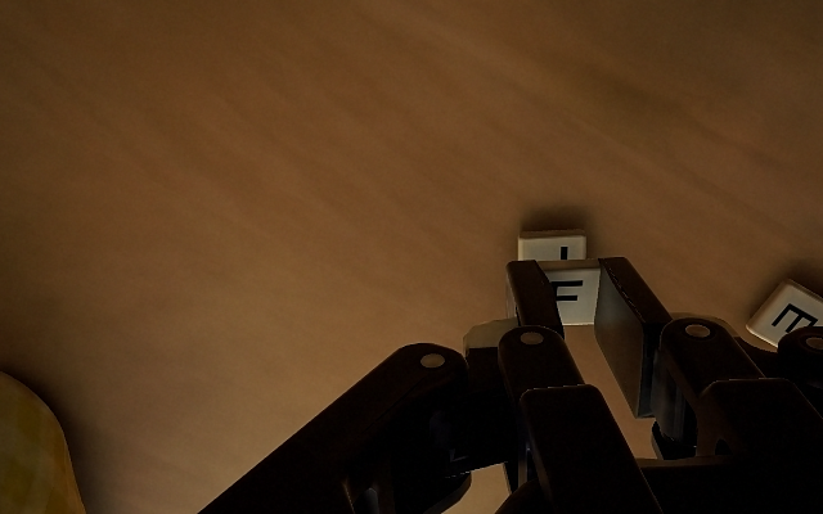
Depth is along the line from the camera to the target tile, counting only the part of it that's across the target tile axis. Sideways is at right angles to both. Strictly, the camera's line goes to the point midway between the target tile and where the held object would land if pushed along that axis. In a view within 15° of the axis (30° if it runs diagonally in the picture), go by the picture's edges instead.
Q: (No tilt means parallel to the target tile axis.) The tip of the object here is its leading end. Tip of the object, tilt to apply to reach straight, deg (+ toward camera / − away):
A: -14°

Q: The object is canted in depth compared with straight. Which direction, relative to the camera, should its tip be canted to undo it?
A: Away from the camera

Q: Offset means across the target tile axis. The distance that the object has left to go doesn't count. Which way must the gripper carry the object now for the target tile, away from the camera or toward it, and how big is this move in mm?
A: Away from the camera, 4.7 mm.

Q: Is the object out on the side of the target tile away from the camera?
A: No
